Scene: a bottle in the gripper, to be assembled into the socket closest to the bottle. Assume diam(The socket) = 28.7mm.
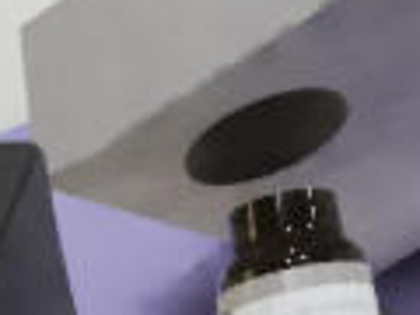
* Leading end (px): [281, 207]
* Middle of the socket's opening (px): [268, 138]
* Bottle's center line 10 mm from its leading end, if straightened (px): [301, 274]
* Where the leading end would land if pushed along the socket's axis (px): [267, 158]
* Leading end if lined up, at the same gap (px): [283, 188]

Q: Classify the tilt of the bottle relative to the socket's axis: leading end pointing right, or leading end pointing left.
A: Right

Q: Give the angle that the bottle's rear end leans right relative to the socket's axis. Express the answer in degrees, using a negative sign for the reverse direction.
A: -9

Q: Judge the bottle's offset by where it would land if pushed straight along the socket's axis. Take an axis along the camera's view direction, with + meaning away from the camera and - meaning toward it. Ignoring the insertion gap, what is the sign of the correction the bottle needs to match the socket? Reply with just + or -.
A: -

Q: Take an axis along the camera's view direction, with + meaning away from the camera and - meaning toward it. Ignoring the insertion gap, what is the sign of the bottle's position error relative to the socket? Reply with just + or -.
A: +

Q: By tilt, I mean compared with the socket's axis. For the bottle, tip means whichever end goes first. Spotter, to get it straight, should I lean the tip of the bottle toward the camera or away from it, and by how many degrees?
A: Away from the camera, 6°

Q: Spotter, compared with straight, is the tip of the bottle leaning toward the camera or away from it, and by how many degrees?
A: Toward the camera, 6°
